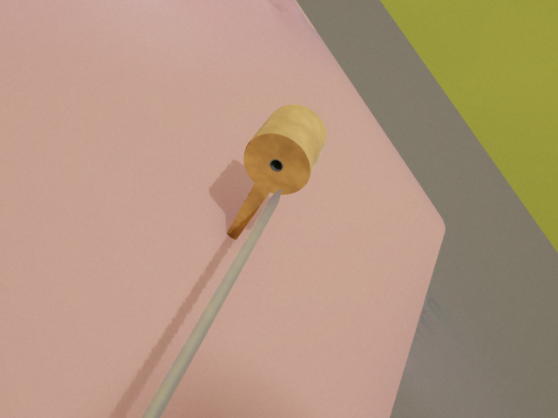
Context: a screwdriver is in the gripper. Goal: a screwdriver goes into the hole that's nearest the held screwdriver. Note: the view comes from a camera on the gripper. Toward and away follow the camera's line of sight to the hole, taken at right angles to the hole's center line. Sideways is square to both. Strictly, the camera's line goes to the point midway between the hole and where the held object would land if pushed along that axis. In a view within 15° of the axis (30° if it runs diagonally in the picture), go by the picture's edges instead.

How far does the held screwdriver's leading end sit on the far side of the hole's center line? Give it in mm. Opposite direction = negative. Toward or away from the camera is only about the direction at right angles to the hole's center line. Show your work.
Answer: Leading end at x=279, y=190, hole at x=276, y=165
Gap along the axis ≈ 2.8 mm
Pushed straight in, it lands at x=281, y=187
Its miss has a component of 16.2 px away from the camera
Scale that way ≈ 1.95 px/mm
Offset = 16.2 / 1.95 = 8.3 mm
=> 8.3
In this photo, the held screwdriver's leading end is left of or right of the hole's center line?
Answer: Right
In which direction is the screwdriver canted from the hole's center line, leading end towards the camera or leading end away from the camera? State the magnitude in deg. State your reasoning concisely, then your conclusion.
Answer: Leading end at x=279, y=190
50 mm back along its center line: x=235, y=269
If it were straight, that would be at x=234, y=270
The difference has a component of 1.6 px towards the camera
At about 2.02 px/mm, that's 1.6 / 2.02 = 0.8 mm
Its tail end leans asin(0.8 / 50) = 1° that way, so its leading end points away from the camera
=> 1° away
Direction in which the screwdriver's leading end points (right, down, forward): [0.29, -0.55, 0.78]
